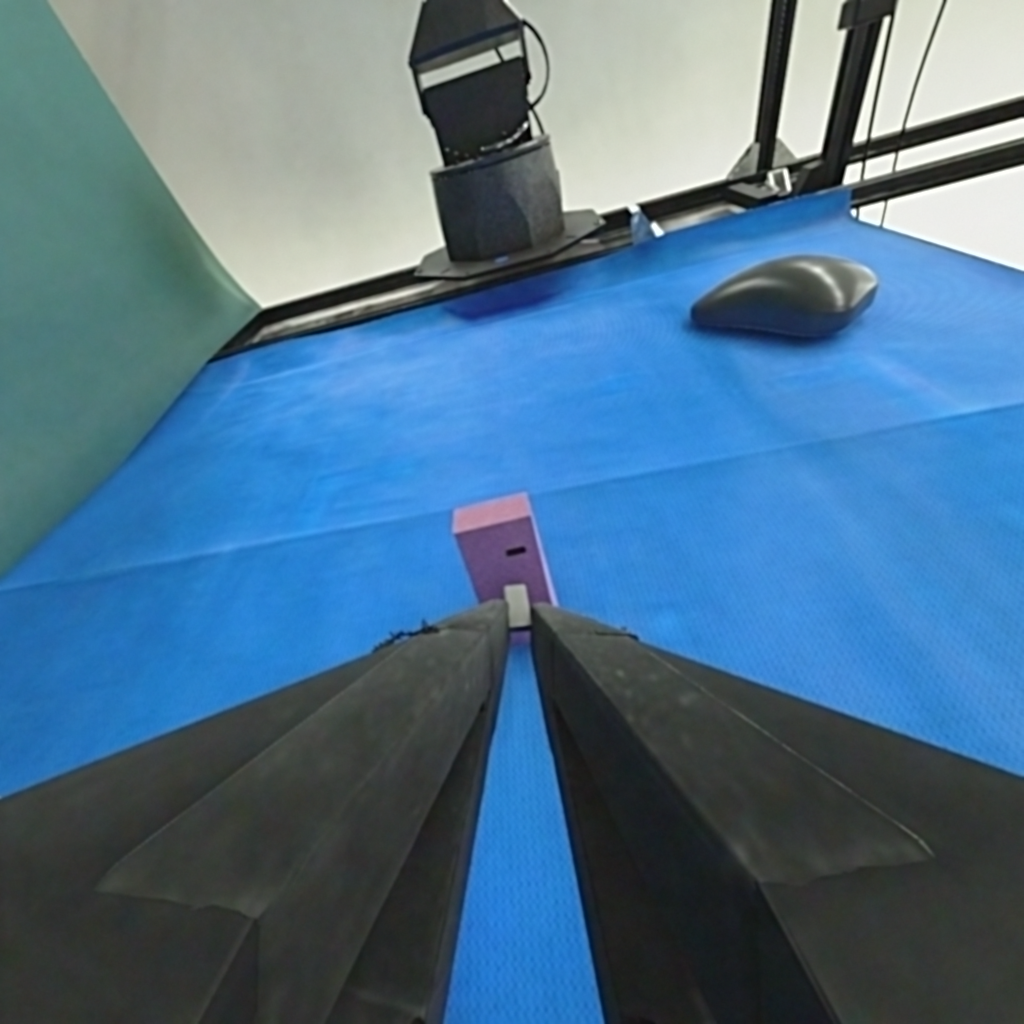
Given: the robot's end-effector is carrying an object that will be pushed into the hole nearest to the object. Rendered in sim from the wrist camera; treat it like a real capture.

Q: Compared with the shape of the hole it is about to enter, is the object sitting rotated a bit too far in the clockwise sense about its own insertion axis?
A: Yes
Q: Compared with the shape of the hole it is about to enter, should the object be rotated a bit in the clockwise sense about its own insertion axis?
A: No
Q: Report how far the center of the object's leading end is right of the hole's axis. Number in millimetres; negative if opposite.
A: -2
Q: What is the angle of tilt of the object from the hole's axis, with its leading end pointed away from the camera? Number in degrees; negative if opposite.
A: 0
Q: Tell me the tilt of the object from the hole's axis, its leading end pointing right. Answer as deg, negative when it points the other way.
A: -1
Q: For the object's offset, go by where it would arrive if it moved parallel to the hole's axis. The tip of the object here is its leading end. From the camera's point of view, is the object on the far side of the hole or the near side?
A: The near side
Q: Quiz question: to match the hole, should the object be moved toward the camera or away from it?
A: Away from it
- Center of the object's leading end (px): [514, 588]
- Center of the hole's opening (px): [515, 551]
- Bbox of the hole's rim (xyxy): [505, 546, 525, 556]
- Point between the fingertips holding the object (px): [519, 623]
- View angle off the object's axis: 40°
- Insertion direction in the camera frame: [-0.08, -0.49, 0.87]
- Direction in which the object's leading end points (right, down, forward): [-0.09, -0.49, 0.87]
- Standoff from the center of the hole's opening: 21 mm
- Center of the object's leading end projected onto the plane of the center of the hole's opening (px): [508, 539]
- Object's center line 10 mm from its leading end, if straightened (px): [518, 618]
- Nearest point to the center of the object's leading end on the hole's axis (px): [523, 601]
